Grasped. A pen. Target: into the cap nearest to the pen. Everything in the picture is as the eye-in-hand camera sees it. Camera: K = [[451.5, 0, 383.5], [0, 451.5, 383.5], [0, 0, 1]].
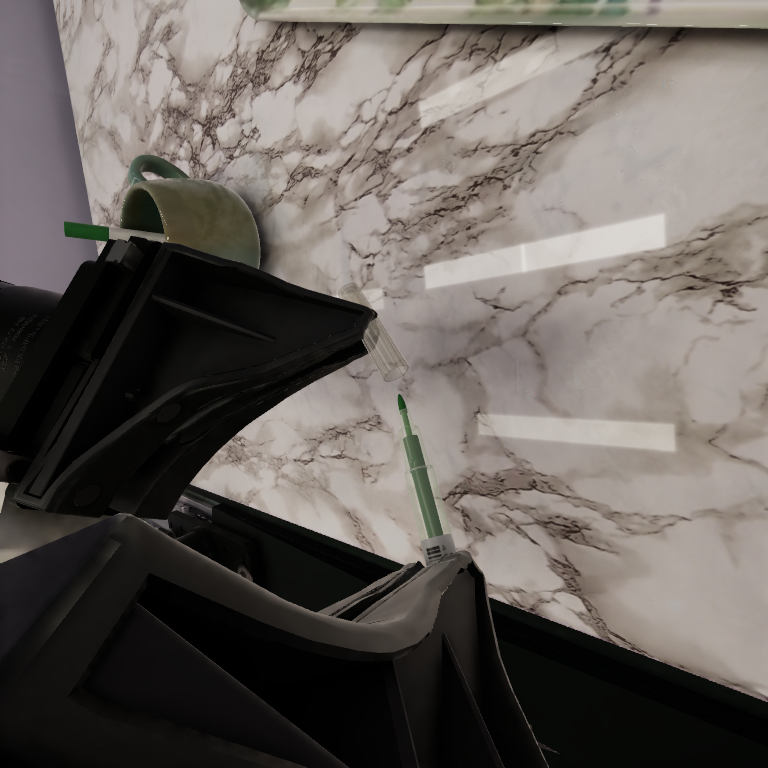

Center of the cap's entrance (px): (396, 373)
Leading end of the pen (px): (399, 394)
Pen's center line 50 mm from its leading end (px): (437, 543)
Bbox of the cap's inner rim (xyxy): [385, 366, 406, 380]
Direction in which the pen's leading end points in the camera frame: [-0.22, -0.89, 0.39]

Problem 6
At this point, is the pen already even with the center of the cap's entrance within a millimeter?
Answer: No
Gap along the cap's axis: 8.0 mm
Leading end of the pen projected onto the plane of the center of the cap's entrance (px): (388, 375)

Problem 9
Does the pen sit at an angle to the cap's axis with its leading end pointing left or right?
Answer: Right

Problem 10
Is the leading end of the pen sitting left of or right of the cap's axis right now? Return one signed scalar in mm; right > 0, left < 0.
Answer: -2.9

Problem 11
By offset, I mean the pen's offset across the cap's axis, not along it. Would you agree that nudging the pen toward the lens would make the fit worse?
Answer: Yes

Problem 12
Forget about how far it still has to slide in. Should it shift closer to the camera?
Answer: No
